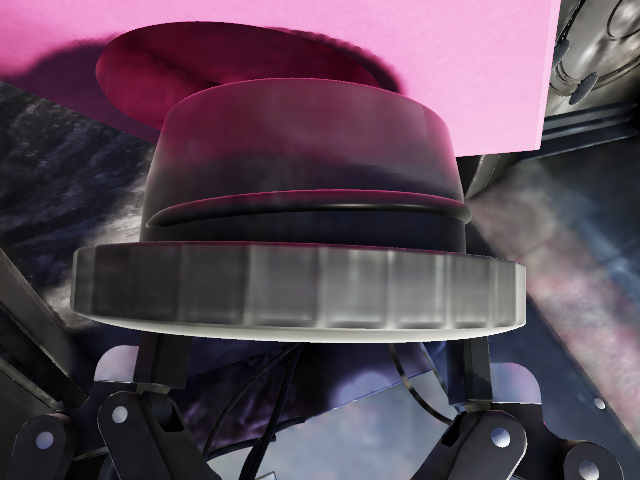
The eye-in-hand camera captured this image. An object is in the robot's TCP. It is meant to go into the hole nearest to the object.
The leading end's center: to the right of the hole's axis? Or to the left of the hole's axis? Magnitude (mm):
Right, 16 mm
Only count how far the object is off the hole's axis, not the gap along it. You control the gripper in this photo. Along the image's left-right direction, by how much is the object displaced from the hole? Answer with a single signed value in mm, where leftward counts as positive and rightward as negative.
-16 mm
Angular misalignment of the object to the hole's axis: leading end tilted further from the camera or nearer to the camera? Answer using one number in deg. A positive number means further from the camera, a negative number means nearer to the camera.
1
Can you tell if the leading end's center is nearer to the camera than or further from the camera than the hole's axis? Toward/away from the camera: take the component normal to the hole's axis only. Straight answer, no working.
Nearer
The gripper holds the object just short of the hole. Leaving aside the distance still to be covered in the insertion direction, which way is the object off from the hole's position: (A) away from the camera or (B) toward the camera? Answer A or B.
B
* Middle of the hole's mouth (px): (244, 105)
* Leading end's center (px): (308, 142)
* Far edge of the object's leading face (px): (298, 177)
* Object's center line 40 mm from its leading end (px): (302, 314)
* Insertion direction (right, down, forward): [0.04, -0.99, 0.11]
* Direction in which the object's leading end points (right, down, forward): [0.03, -0.99, 0.12]
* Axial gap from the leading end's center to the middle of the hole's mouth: 14 mm
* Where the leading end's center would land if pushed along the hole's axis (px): (310, 87)
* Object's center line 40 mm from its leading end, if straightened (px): (300, 314)
